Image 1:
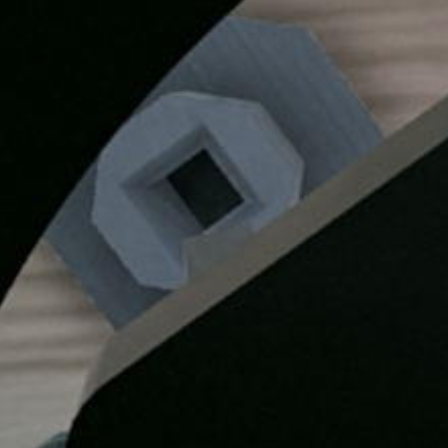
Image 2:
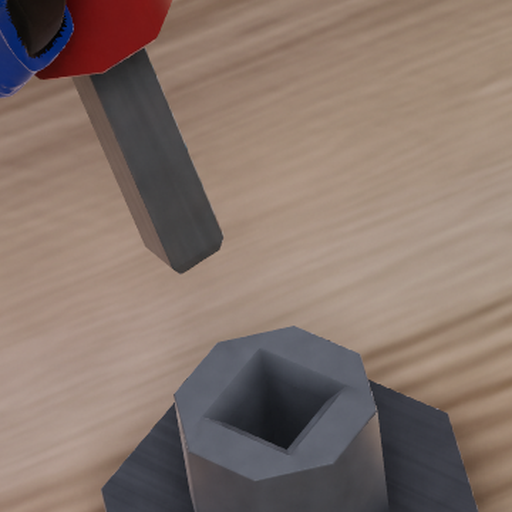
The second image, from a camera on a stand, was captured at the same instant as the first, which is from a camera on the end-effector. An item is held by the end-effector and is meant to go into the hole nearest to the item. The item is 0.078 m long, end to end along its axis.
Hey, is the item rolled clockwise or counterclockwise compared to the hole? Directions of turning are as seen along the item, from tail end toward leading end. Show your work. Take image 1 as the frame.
Across its leading end, its midline runs from (192, 264) to (256, 248)
Matched to the hole, that would run from (198, 275) to (251, 237)
So it's rolled about 23° clockwise
=> clockwise

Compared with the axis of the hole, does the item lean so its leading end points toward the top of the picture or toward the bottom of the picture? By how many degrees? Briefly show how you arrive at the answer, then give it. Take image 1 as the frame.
Leading end at (224, 256)
10 mm back along its center line: (229, 290)
If it were straight, that would be at (213, 268)
The difference has a component of 22.3 px toward the bottom of the picture
At about 9.71 px/mm, that's 22.3 / 9.71 = 2.3 mm
Its tail end leans asin(2.3 / 10) = 13° that way, so its leading end points toward the top of the picture
=> 13 deg up

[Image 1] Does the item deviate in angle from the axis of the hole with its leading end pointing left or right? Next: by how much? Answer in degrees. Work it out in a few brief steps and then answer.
Leading end at (224, 256)
10 mm back along its center line: (229, 290)
If it were straight, that would be at (213, 268)
The difference has a component of 15.0 px right
At about 9.85 px/mm, that's 15.0 / 9.85 = 1.5 mm
Its tail end leans asin(1.5 / 10) = 9° that way, so its leading end points left
=> 9 deg left

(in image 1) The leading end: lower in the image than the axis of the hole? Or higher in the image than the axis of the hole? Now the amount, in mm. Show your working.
Leading end at (224, 256), hole at (192, 196)
Gap along the axis ≈ 25.7 mm
Pushed straight in, it lands at (247, 231)
Its miss has a component of 35.6 px toward the bottom of the picture
Scale that way ≈ 8.02 px/mm
Offset = 35.6 / 8.02 = 4.4 mm
=> 4.4 mm lower

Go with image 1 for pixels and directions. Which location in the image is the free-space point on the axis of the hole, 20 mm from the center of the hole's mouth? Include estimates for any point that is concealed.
(169, 211)

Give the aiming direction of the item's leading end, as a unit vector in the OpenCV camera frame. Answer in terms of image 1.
[-0.19, -0.35, 0.92]

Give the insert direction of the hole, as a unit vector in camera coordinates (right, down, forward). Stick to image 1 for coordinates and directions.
[-0.04, -0.12, 0.99]

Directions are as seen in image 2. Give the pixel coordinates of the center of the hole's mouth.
(274, 401)

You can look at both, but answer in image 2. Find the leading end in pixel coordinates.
(190, 253)

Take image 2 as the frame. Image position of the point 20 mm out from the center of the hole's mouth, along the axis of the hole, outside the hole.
(259, 292)

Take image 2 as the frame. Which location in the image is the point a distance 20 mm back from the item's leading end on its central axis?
(134, 125)

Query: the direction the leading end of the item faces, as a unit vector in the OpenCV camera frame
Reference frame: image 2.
[0.33, 0.75, 0.58]

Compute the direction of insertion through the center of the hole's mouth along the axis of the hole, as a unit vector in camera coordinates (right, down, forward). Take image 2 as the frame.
[0.11, 0.67, 0.74]

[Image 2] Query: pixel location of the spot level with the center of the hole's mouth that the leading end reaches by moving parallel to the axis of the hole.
(212, 394)
